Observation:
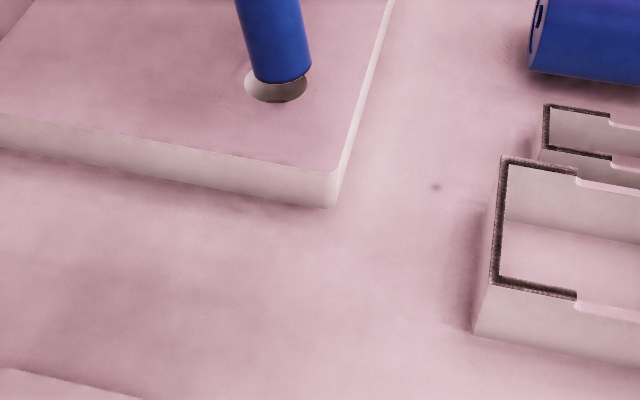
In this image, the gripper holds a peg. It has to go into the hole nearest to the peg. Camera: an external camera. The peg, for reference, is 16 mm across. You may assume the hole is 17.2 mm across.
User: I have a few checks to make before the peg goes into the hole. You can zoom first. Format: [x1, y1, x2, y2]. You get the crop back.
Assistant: [190, 0, 380, 190]
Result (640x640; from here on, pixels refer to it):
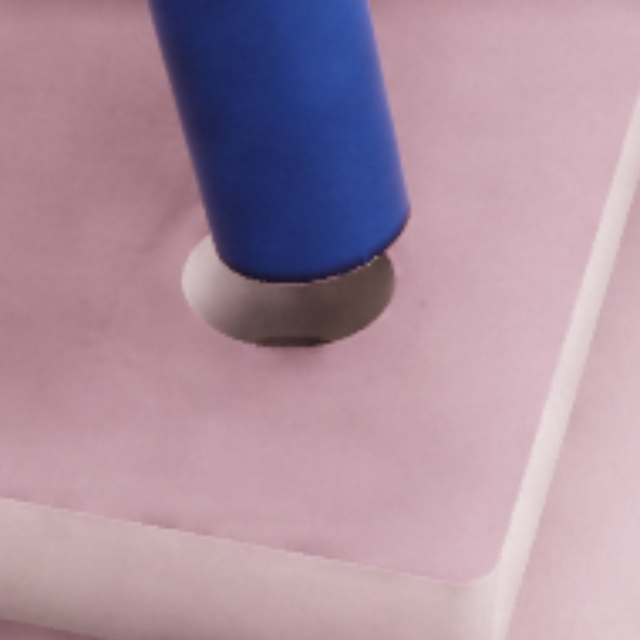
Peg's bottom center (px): [312, 227]
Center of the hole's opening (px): [289, 277]
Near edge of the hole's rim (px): [289, 347]
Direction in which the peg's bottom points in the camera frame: [0.16, 0.70, 0.70]
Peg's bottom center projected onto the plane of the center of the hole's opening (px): [313, 302]
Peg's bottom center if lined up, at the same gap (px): [288, 202]
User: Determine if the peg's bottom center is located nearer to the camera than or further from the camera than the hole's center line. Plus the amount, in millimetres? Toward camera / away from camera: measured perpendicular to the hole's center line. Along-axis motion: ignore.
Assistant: Nearer, 3.2 mm
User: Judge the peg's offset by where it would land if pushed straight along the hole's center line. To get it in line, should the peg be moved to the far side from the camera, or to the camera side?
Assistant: To the far side from the camera, 3.2 mm.
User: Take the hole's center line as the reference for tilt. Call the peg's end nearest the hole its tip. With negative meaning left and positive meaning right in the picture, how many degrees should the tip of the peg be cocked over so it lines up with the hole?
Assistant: -11°
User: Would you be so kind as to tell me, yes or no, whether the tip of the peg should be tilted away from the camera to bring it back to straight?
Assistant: Yes
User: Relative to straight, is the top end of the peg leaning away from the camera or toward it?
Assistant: It leans 4 degrees away from the camera.
